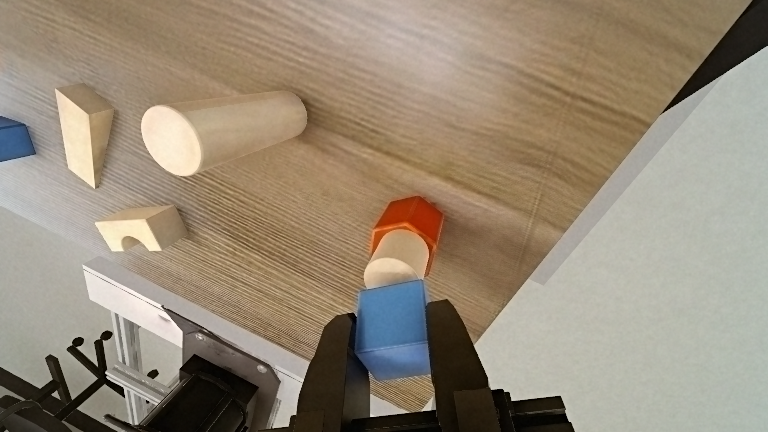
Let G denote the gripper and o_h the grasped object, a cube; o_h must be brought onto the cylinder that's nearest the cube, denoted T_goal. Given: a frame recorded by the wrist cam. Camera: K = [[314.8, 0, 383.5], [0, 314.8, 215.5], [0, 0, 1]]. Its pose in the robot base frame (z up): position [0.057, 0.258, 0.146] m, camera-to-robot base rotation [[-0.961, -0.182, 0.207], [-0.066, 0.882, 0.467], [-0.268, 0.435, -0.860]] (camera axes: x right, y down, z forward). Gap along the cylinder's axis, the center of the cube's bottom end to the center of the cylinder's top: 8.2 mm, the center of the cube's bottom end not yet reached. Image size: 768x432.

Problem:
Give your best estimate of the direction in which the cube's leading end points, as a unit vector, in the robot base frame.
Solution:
[0.28, -0.22, -0.94]
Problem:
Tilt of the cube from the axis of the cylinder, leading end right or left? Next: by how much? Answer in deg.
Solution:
Left, 18°
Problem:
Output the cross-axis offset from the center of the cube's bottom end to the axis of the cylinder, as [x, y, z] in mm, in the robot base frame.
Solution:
[5.6, -2.9, 0.0]
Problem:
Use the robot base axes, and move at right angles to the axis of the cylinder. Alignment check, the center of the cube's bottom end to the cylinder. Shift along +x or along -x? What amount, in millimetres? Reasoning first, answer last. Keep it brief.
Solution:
Move right ≈ -6.1 mm, along [-0.98, 0.19, 0.00]
Move to the far side ≈ -1.8 mm, along [0.19, 0.98, 0.00]
x: -6.1 × -0.98 + -1.8 × 0.19 = 5.6 mm
Final answer: +x, 5.6 mm
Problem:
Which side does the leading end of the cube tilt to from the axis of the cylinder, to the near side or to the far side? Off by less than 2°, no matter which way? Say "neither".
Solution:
Near side
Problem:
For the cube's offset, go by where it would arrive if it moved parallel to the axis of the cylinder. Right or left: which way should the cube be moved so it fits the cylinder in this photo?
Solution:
left
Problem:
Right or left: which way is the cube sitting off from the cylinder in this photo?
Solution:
right
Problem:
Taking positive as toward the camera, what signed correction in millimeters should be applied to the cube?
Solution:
+1.8 mm
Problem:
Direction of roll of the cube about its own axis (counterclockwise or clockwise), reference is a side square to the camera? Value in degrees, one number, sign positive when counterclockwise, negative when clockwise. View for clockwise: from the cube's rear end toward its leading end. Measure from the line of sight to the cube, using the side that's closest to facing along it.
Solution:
14
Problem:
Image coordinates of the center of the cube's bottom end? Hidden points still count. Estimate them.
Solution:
(398,301)
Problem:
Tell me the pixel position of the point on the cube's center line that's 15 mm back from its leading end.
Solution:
(399,331)
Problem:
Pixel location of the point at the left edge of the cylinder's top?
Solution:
(363,272)
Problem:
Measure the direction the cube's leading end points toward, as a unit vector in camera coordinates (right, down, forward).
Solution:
[0.00, -0.65, 0.76]
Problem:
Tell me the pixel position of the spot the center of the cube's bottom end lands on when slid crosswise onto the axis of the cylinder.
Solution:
(386,294)
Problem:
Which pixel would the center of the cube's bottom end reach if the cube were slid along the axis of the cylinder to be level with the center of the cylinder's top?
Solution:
(401,290)
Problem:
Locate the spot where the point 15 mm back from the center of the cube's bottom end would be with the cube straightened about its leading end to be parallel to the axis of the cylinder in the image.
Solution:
(390,325)
